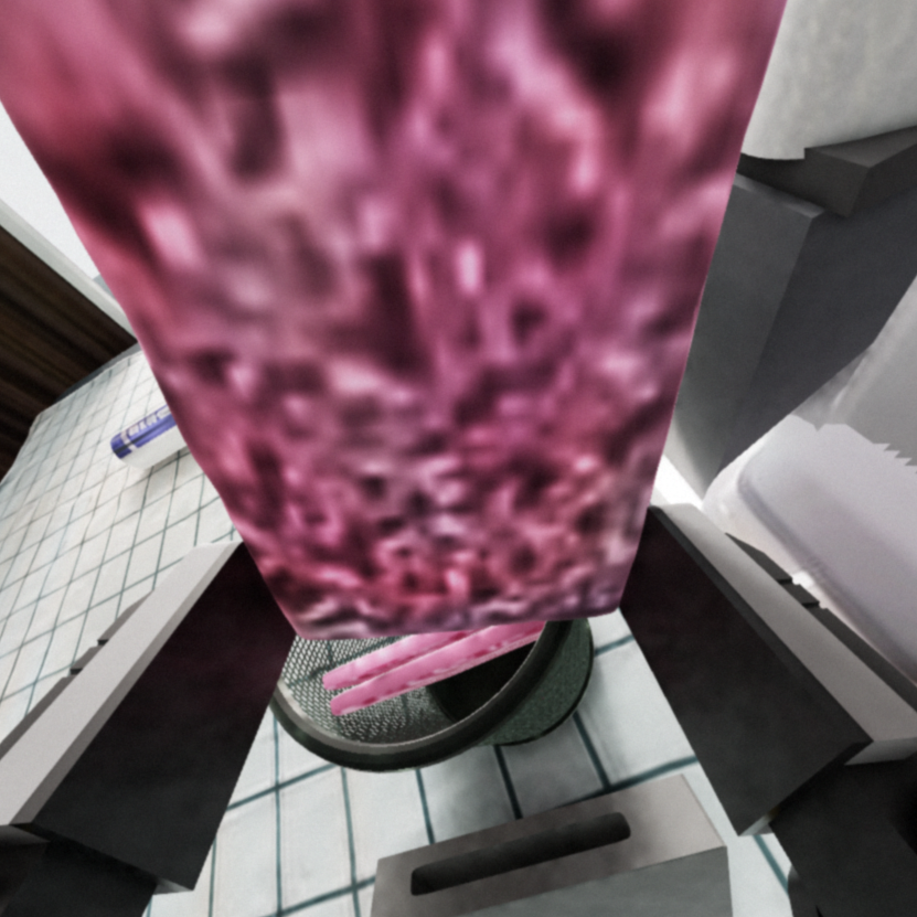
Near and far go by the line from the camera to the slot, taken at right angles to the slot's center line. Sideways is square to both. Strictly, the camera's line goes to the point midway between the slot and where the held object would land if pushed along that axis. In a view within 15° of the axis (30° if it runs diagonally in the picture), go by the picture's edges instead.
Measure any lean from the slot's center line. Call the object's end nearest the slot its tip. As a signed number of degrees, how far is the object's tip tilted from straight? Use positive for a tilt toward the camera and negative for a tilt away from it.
-16.2°

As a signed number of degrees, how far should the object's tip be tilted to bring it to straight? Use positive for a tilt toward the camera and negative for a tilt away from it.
+16.2°

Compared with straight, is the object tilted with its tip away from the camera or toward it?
It's tilted with its tip away from the camera.

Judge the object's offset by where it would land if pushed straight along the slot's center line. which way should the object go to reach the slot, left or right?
left

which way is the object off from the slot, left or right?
right

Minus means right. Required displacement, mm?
12.1 mm

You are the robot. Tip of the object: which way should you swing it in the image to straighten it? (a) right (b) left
a

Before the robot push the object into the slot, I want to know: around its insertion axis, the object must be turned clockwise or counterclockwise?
Counterclockwise
